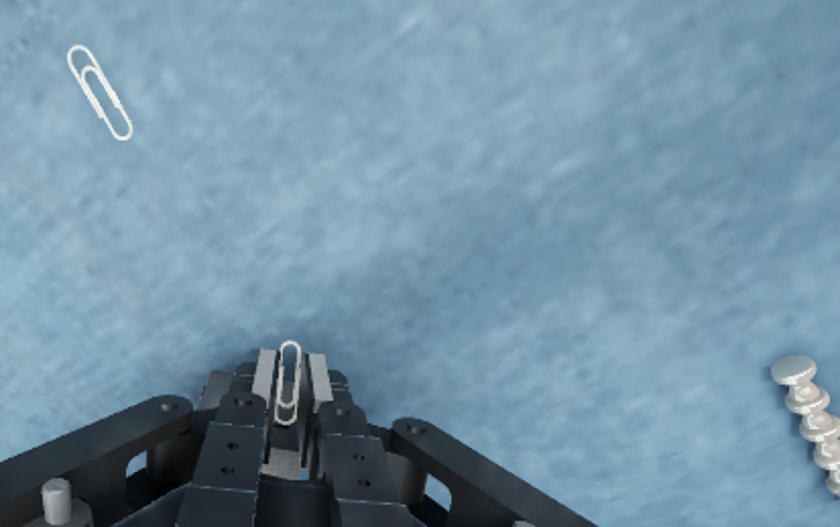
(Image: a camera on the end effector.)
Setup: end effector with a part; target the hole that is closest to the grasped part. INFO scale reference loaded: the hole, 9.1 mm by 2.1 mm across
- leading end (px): [284, 424]
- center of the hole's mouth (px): [275, 425]
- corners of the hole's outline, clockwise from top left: [263, 422], [289, 426], [289, 429], [262, 425]
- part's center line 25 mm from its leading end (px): [291, 351]
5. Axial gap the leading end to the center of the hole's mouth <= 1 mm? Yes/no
yes
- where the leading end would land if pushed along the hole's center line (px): [284, 426]
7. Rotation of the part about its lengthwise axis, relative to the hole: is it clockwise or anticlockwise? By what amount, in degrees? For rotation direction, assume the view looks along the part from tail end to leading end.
Hard to tell from this view: probably between 10.0 deg clockwise and 27.0 deg anticlockwise. A closer look or another angle would help.
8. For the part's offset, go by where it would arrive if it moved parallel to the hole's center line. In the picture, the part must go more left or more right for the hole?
More left
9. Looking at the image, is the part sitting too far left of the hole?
No
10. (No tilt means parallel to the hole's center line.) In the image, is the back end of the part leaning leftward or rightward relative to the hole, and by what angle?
Leftward, 4.0°
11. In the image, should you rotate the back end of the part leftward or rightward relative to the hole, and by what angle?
Rightward, 4.0°
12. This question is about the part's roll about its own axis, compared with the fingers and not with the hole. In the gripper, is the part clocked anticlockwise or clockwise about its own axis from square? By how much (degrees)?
Unclear from this view: probably between 15.0 deg clockwise and 22.0 deg anticlockwise. A closer look or another angle would help.
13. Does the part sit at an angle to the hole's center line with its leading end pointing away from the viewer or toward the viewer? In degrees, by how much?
toward, 18.5 deg
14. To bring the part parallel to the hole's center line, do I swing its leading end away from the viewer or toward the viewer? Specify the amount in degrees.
away, 18.5 deg
